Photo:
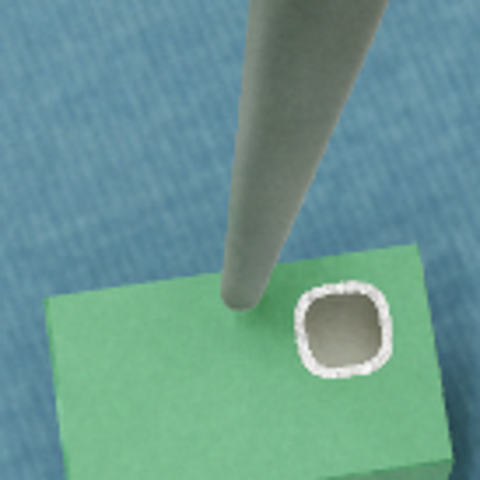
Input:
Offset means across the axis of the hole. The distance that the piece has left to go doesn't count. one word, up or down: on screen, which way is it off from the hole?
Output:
up
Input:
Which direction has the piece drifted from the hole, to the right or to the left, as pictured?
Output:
It has drifted to the left.
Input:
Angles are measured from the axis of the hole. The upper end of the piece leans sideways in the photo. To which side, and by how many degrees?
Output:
Right, 5°
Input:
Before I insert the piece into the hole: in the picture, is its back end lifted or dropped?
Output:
Dropped
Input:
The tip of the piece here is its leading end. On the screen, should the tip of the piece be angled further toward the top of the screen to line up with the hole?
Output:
No
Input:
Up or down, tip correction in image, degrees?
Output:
Down 3°
